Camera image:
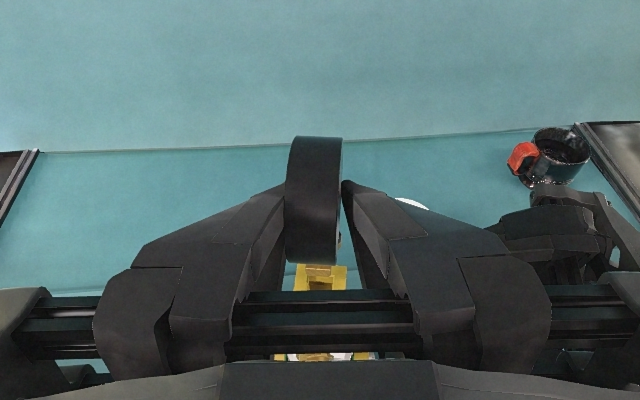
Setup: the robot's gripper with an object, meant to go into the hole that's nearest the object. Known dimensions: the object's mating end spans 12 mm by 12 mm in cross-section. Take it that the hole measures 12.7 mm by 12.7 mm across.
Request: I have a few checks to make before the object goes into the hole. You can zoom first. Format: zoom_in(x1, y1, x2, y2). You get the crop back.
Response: zoom_in(260, 210, 380, 330)
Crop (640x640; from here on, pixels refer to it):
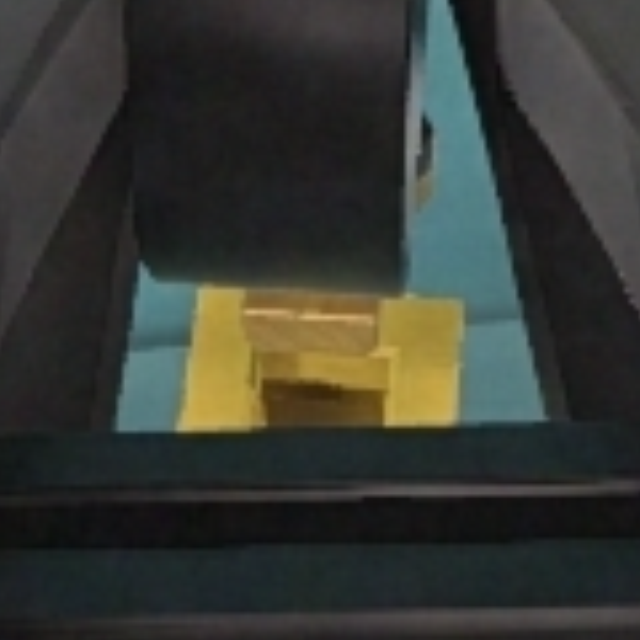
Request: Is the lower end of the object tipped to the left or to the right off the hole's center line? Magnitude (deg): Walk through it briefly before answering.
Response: Lower end at [317, 306]
30 mm back along its center line: [309, 113]
If it were straight, that would be at [318, 119]
The difference has a component of 8.9 px to the left
At about 12.33 px/mm, that's 8.9 / 12.33 = 0.7 mm
Its rear end leans asin(0.7 / 30) = 1° that way, so its lower end points to the right
Answer: Right, 1°
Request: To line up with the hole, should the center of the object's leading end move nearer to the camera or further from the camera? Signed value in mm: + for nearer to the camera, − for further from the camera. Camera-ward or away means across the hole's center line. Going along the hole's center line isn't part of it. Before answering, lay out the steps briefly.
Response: Lower end at [317, 306], hole at [318, 406]
Gap along the axis ≈ 11.9 mm
Pushed straight in, it lands at [317, 368]
Its miss has a component of 37.5 px further from the camera
Scale that way ≈ 9.46 px/mm
Offset = 37.5 / 9.46 = 4.0 mm
Answer: 4.0
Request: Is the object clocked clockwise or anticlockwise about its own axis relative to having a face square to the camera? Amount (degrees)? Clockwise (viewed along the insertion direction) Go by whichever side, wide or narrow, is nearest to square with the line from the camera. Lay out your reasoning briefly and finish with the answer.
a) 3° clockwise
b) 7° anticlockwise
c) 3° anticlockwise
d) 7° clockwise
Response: Across its lower end, its midline runs from [258, 302] to [377, 310]
Square to the camera, that would run from [257, 308] to [377, 303]
So it's rolled about 7° clockwise
Answer: d
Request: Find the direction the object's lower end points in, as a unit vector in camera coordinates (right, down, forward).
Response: [0.02, 0.65, 0.76]
